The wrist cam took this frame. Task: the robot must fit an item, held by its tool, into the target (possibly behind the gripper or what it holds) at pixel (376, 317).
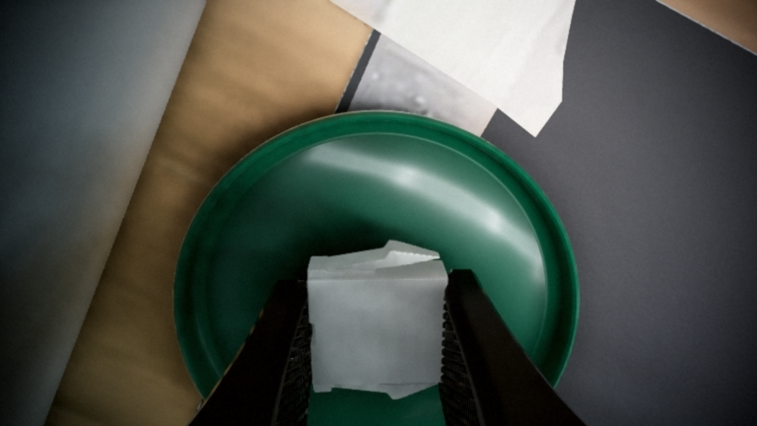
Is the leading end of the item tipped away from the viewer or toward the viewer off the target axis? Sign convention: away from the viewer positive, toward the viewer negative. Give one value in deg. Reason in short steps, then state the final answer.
If it were straight, the item would be seen about 24° from end-on
It's seen about 25° from end-on
Its tail end leans 25 - 24 = 1° away from the viewer, so its leading end points toward the viewer
Final answer: -1

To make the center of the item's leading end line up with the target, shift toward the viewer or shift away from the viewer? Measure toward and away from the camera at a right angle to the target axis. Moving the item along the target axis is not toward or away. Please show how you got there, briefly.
Leading end at (377, 311), target at (376, 317)
Gap along the axis ≈ 6.0 mm
Pushed straight in, it lands at (377, 300)
Its miss has a component of 17.5 px toward the viewer
Scale that way ≈ 4.33 px/mm
Offset = 17.5 / 4.33 = 4.0 mm
Final answer: away

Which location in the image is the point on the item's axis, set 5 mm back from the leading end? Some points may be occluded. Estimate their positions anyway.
(378, 322)

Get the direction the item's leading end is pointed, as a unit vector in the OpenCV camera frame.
[-0.02, -0.27, 0.96]
